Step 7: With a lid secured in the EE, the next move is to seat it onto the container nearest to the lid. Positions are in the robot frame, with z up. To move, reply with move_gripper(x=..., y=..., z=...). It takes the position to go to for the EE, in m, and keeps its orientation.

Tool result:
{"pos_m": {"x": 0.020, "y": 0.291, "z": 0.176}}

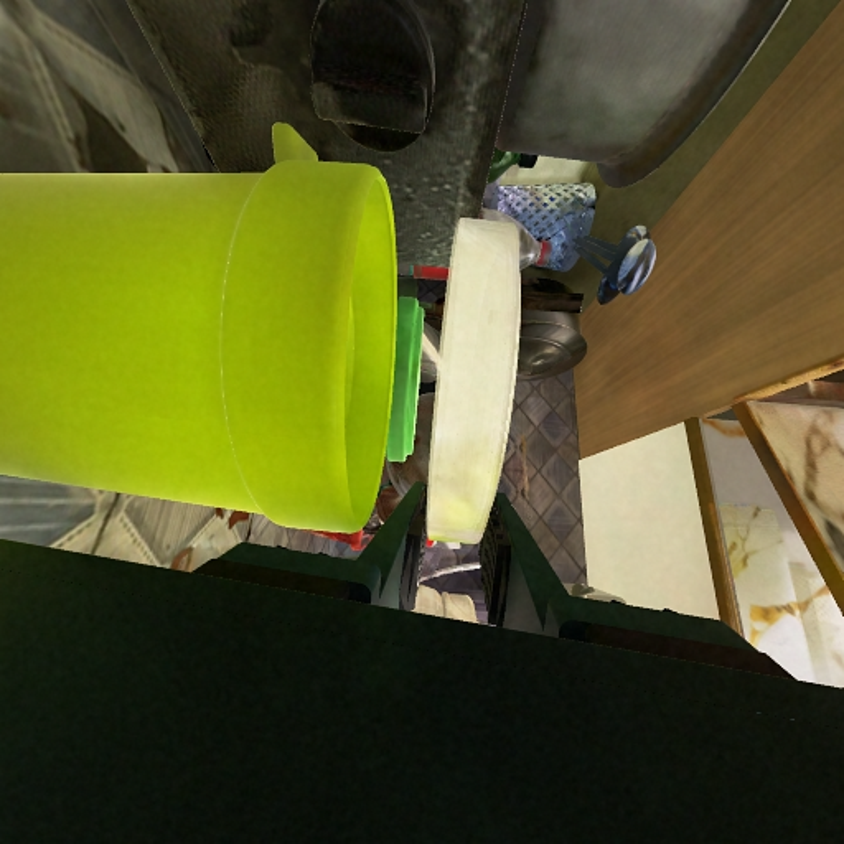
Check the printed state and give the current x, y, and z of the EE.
{"x": 0.020, "y": 0.291, "z": 0.176}
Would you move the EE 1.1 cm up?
move_gripper(x=0.020, y=0.291, z=0.187)
